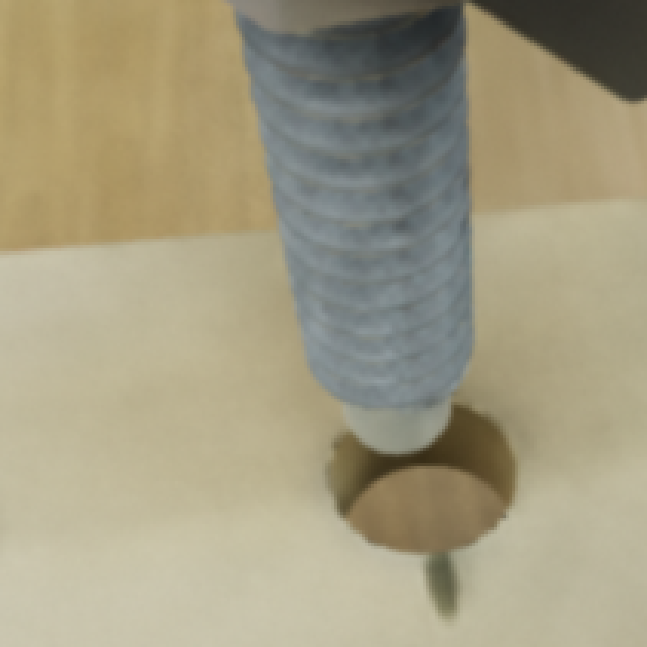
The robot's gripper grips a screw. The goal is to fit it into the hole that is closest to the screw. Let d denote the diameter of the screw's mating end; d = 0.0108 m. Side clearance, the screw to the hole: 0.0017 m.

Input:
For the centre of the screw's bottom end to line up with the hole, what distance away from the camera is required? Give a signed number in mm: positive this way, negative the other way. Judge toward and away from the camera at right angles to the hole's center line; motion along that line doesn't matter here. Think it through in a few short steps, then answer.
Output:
Bottom at (398, 414), hole at (424, 472)
Gap along the axis ≈ 10.2 mm
Pushed straight in, it lands at (405, 490)
Its miss has a component of 17.5 px nearer to the camera
Scale that way ≈ 10.88 px/mm
Offset = 17.5 / 10.88 = 1.6 mm
So: +1.6

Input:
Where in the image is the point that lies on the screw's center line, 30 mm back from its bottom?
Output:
(360, 83)

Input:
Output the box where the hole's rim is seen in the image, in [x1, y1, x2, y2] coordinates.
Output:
[330, 397, 515, 551]

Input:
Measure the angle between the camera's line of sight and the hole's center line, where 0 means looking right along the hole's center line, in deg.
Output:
33 deg
